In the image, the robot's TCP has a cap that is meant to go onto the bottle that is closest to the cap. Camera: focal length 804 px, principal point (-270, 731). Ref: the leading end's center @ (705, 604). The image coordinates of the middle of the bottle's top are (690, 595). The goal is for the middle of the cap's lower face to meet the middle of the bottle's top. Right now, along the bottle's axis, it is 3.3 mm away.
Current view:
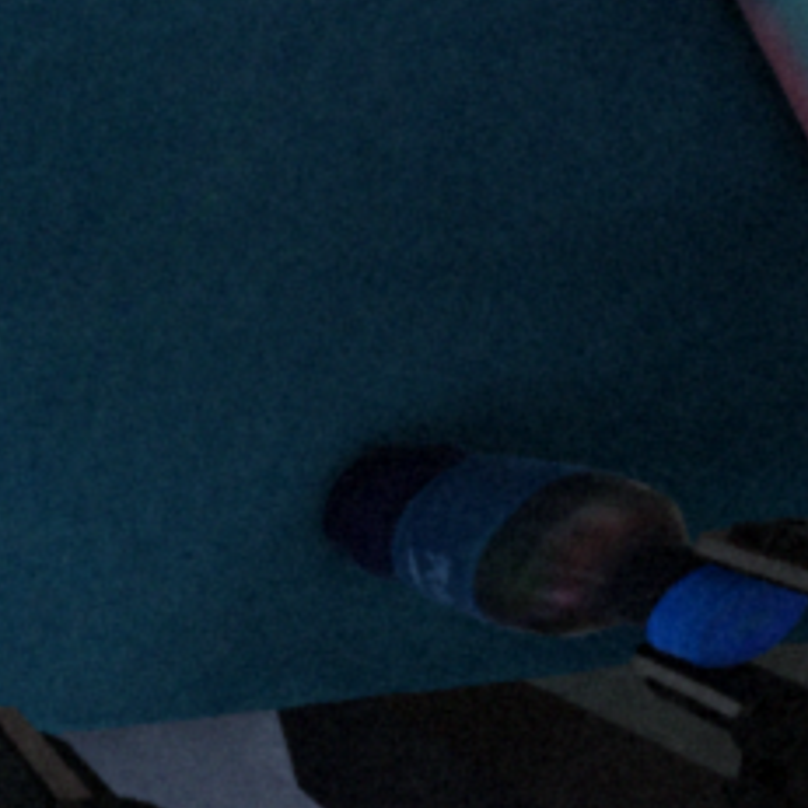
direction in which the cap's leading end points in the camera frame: [-0.03, -0.54, 0.84]
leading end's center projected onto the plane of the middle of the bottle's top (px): (694, 601)
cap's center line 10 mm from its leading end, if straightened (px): (739, 614)
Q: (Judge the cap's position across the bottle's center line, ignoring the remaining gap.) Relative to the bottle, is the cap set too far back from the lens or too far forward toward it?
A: Too far back from the lens, 2.9 mm.
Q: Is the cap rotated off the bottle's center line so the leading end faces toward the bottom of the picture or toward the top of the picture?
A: up
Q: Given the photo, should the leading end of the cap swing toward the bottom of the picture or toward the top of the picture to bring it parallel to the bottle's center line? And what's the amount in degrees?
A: down, 4°
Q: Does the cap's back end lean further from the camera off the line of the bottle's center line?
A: yes
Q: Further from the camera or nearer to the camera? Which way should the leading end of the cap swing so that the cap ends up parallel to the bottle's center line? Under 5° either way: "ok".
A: ok
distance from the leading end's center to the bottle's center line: 3.1 mm
